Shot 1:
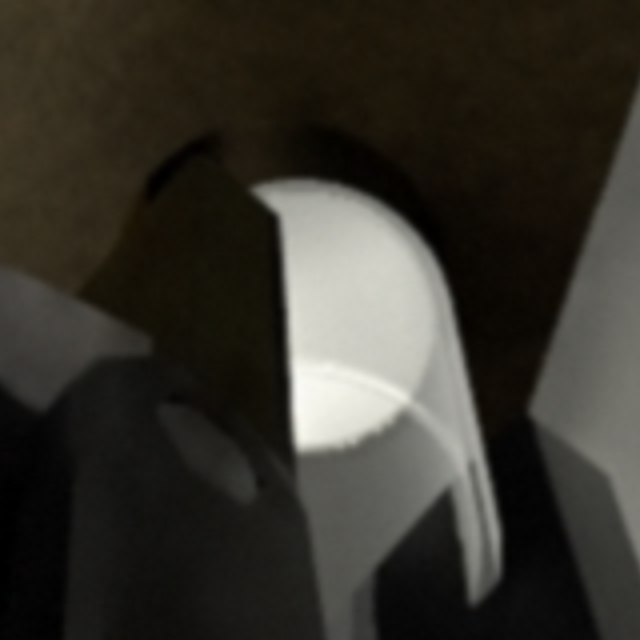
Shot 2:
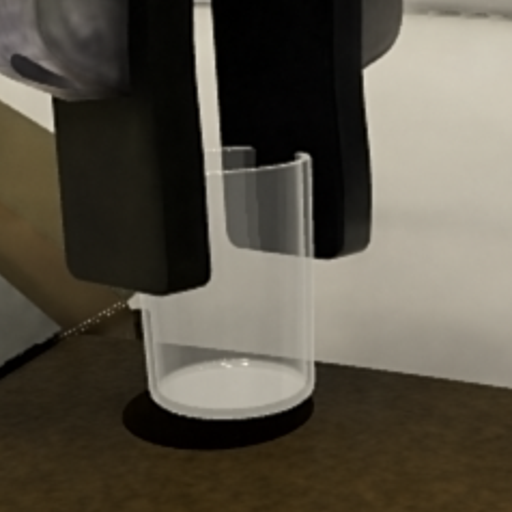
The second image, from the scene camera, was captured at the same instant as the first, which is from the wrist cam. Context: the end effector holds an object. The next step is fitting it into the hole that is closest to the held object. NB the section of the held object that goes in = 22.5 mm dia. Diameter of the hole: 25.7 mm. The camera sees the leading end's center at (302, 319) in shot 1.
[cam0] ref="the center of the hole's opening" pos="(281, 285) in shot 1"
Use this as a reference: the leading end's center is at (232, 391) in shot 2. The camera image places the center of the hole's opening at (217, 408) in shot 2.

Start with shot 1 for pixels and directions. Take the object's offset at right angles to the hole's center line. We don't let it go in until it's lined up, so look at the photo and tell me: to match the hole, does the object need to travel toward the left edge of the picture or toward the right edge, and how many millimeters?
Toward the left edge, 2.0 mm

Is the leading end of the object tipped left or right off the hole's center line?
Left

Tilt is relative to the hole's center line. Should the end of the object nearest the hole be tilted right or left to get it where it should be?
right

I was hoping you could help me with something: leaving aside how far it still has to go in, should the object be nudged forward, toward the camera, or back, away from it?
forward
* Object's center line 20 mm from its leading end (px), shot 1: (301, 454)
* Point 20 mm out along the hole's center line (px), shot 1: (259, 410)
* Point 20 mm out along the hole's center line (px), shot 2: (206, 263)
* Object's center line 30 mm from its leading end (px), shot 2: (219, 167)
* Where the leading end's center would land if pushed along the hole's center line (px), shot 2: (233, 403)
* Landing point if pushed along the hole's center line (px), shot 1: (303, 309)

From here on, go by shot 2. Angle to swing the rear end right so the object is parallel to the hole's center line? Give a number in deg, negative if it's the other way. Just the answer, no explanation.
-1

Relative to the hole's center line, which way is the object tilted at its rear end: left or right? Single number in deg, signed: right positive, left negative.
1
